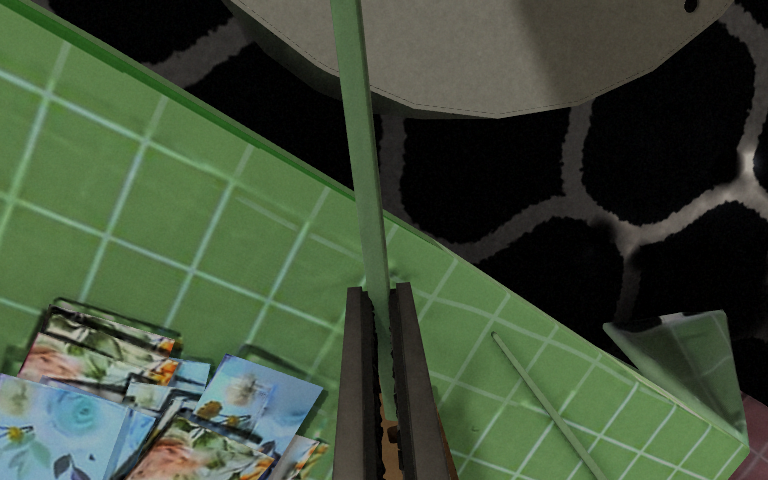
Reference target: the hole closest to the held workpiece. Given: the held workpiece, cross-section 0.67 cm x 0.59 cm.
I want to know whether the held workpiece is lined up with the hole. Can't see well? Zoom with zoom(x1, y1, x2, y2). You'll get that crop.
zoom(340, 370, 450, 480)
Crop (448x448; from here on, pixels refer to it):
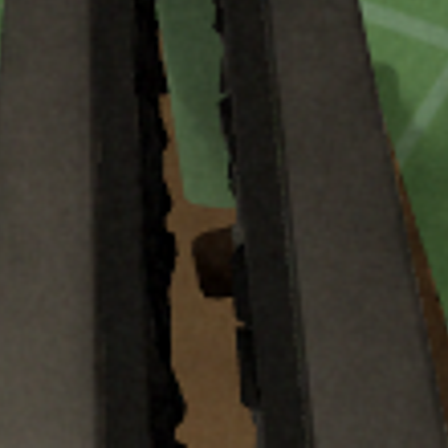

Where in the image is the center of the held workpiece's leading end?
[218, 181]

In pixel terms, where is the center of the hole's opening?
[230, 260]

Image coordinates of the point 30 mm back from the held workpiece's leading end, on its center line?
[201, 40]

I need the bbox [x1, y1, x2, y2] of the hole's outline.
[191, 223, 269, 299]

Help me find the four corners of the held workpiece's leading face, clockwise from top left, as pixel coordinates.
[189, 149], [254, 156], [247, 215], [181, 207]

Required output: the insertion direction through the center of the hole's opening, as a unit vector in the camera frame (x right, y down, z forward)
[0.05, 0.69, 0.72]

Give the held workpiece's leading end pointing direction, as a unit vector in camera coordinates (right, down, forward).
[0.06, 0.71, 0.70]

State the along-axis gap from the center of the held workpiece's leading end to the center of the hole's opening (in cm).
3.1 cm

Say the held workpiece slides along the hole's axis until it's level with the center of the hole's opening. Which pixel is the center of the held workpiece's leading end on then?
[227, 286]

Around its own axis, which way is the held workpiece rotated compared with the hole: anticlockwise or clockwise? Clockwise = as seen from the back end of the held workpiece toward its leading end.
clockwise

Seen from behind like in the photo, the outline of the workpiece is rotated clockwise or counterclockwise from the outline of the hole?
clockwise

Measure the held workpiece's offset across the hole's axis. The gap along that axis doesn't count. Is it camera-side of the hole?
Yes.

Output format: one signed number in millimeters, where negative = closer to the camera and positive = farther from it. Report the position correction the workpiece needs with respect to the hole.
3
